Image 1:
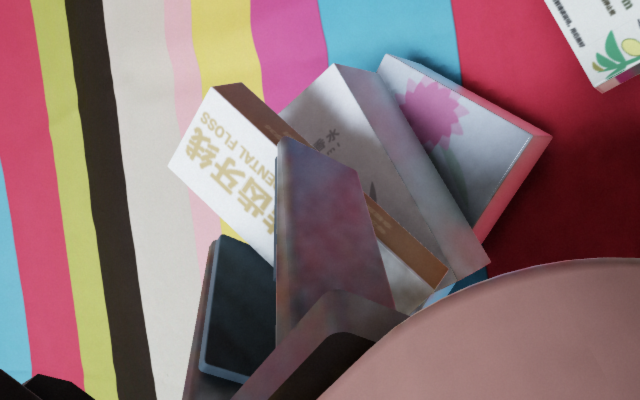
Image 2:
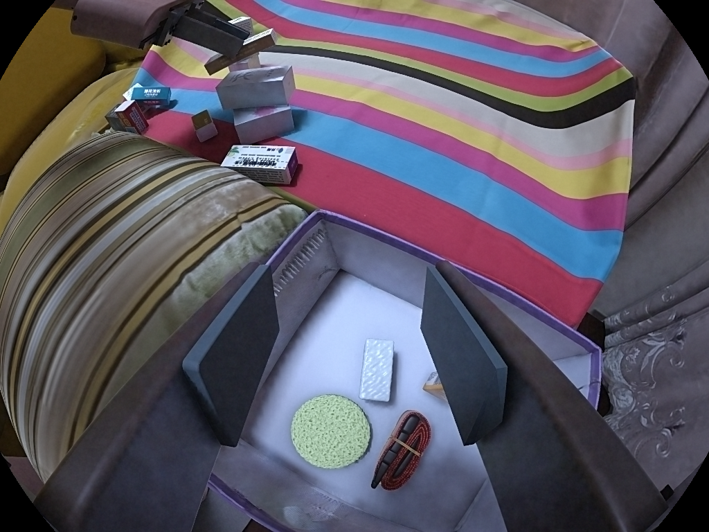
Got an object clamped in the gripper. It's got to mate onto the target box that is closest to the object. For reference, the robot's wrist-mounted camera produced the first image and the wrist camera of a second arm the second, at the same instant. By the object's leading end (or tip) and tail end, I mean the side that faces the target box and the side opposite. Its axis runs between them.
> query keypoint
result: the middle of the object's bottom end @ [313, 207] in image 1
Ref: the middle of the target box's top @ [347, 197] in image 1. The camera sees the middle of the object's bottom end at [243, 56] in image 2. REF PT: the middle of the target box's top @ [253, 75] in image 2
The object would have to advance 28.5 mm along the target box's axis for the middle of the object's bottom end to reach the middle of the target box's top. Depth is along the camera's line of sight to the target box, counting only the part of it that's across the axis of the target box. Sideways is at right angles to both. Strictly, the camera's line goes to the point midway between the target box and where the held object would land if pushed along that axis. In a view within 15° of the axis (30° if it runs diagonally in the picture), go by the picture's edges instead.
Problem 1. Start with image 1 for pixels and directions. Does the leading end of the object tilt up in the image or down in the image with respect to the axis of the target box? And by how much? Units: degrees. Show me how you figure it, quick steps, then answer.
Leading end at [313, 207]
10 mm back along its center line: [296, 218]
If it were straight, that would be at [292, 210]
The difference has a component of 7.9 px down in the image
At about 3.62 px/mm, that's 7.9 / 3.62 = 2.2 mm
Its tail end leans asin(2.2 / 10) = 13° that way, so its leading end points up in the image
Answer: 13 degrees up
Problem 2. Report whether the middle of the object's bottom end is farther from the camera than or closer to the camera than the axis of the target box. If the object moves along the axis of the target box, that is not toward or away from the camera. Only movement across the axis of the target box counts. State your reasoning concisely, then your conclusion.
Image 1: leading end at [313, 207], target box at [347, 197]
Image 2: leading end at [243, 56], target box at [253, 75]
Let g be the gap along the axis, d the offset away from image 1's camera, and s the offset downward in image 1
s ≈ 1.5 mm
In image 1 it looks 10.2 mm out along the axis: 0.53 g + 0.85 d - 0.01 s = 10.2
In image 2 it looks 25.5 mm out along the axis: 0.93 g + 0.25 d + 0.28 s = 25.5
Solving: g = 28.5 mm, d = -5.8 mm
Answer: closer
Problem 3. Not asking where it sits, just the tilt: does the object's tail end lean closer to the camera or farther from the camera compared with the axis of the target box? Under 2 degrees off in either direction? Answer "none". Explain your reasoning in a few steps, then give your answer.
Leading end at [313, 207]
10 mm back along its center line: [296, 218]
If it were straight, that would be at [292, 210]
The difference has a component of 2.7 px closer to the camera
At about 2.87 px/mm, that's 2.7 / 2.87 = 0.9 mm
Its tail end leans asin(0.9 / 10) = 5° that way, so its leading end points farther from the camera
Answer: closer
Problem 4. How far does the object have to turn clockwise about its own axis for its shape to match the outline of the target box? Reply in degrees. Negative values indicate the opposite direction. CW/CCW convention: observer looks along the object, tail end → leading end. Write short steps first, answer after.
Across its leading end, its midline runs from [218, 120] to [415, 302]
Matched to the target box, that would run from [236, 97] to [391, 319]
So it's rolled about 14° counterclockwise
Answer: +14
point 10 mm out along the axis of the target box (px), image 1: [331, 199]
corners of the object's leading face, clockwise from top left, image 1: [241, 80], [450, 268], [384, 332], [198, 156]
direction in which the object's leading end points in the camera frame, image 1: [0.44, -0.28, 0.85]
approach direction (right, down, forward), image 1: [0.56, -0.08, 0.82]
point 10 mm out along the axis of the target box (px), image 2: [251, 67]
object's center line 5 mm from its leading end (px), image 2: [241, 52]
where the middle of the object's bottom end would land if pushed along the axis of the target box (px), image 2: [248, 77]
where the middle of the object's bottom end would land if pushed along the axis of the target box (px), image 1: [362, 199]
